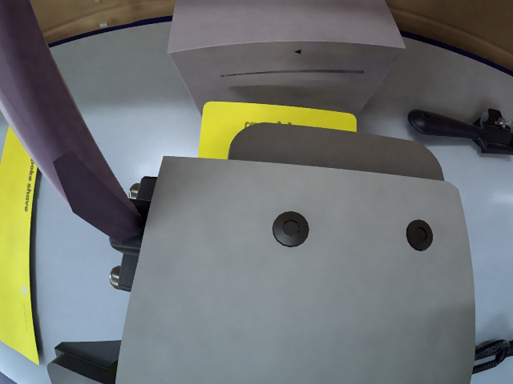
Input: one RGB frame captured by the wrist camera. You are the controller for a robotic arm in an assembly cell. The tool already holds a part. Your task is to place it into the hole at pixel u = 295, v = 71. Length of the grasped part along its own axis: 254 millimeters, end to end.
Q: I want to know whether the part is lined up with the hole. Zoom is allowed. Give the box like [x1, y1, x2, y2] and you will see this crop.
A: [140, 0, 420, 280]
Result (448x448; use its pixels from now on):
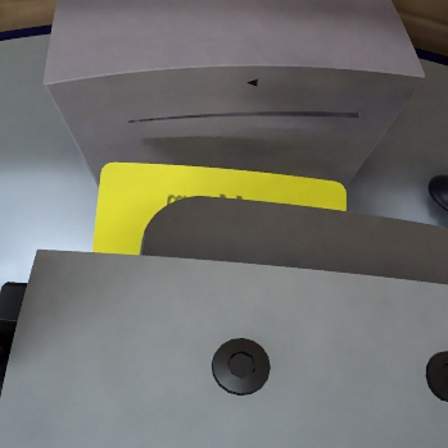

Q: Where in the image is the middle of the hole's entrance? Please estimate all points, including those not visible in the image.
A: (248, 114)

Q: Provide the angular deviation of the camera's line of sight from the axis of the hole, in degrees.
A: 56

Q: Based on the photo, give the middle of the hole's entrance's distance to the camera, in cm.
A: 14.0 cm

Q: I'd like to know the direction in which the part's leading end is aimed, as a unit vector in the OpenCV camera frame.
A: [0.08, -1.00, -0.02]

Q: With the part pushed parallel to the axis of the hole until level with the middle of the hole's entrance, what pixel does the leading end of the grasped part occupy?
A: (219, 115)

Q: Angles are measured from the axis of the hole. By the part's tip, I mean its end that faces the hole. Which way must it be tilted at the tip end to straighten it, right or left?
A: left

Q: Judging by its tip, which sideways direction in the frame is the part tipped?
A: Right

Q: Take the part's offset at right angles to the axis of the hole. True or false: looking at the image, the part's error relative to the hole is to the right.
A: False

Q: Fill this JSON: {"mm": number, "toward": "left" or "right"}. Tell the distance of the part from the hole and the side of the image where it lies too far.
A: {"mm": 9, "toward": "left"}

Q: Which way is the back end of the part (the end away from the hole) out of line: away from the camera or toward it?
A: Away from the camera

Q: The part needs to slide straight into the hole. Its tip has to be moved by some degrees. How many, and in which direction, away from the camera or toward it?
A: 9 degrees, away from the camera.
